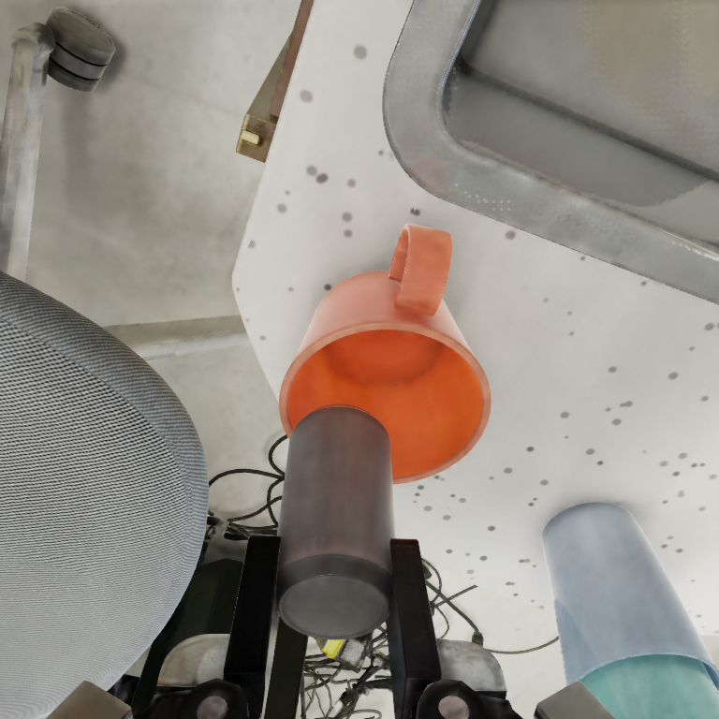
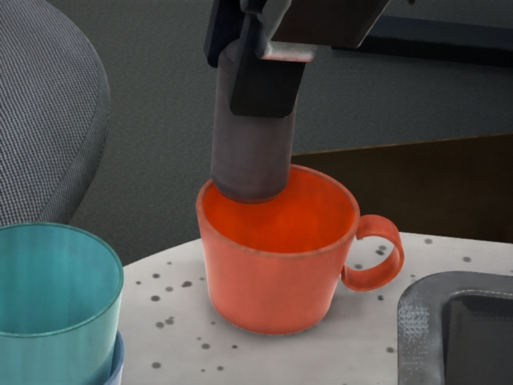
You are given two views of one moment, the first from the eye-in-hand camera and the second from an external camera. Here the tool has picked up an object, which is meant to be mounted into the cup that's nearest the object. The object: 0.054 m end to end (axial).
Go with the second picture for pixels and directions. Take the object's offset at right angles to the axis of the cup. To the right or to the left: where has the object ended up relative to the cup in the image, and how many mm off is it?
To the left, 11.2 mm
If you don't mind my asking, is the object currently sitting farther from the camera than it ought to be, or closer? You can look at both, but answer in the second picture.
farther
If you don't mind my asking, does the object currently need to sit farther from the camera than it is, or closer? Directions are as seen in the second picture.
closer
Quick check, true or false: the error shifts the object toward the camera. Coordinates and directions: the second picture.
False
